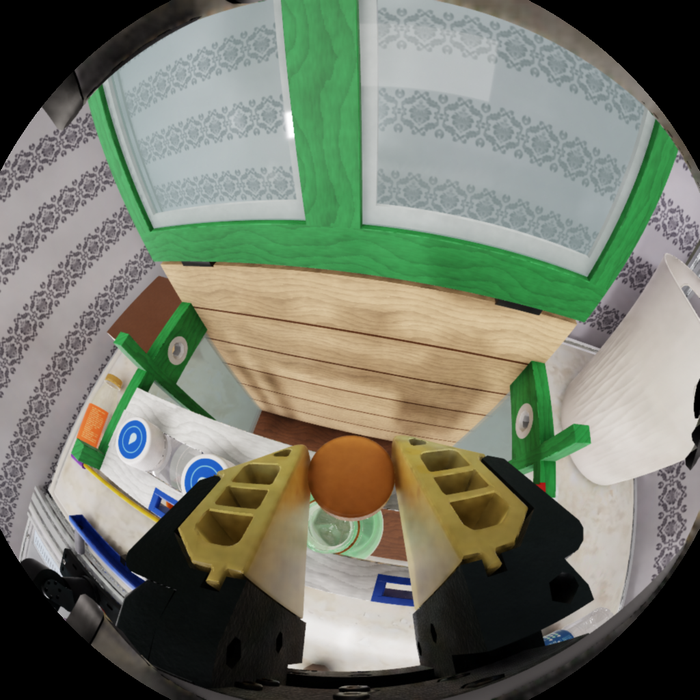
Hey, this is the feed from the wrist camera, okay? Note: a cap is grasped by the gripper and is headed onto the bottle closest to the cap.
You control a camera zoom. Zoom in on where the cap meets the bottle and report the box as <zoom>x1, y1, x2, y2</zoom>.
<zoom>240, 400, 450, 610</zoom>
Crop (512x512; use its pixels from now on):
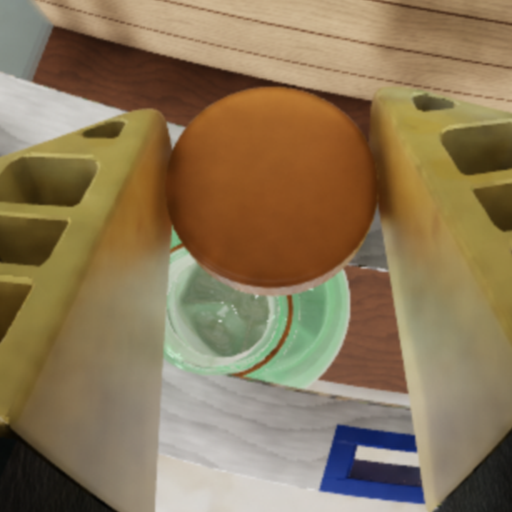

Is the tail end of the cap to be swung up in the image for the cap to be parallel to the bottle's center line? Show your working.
Leading end at (273, 200)
10 mm back along its center line: (271, 186)
If it were straight, that would be at (271, 191)
The difference has a component of 5.6 px up in the image
At about 6.93 px/mm, that's 5.6 / 6.93 = 0.8 mm
Its tail end leans asin(0.8 / 10) = 5° that way, so its leading end points down in the image
Answer: No

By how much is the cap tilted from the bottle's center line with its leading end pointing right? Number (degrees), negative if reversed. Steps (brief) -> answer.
Leading end at (273, 200)
10 mm back along its center line: (271, 186)
If it were straight, that would be at (271, 191)
The difference has a component of 0.2 px right
At about 7.27 px/mm, that's 0.2 / 7.27 = 0.0 mm
Its tail end leans asin(0.0 / 10) = 0° that way
Answer: 0

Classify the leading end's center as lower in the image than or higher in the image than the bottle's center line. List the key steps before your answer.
Leading end at (273, 200), bottle at (207, 309)
Gap along the axis ≈ 20.6 mm
Pushed straight on, it lands at (275, 214)
Its miss has a component of 96.3 px up in the image
Scale that way ≈ 5.32 px/mm
Offset = 96.3 / 5.32 = 18.1 mm
Answer: Higher

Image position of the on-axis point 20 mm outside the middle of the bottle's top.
(192, 313)

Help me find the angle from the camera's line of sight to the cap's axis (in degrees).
12

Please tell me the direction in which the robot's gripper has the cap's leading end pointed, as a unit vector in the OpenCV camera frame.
[0.03, 0.64, 0.77]
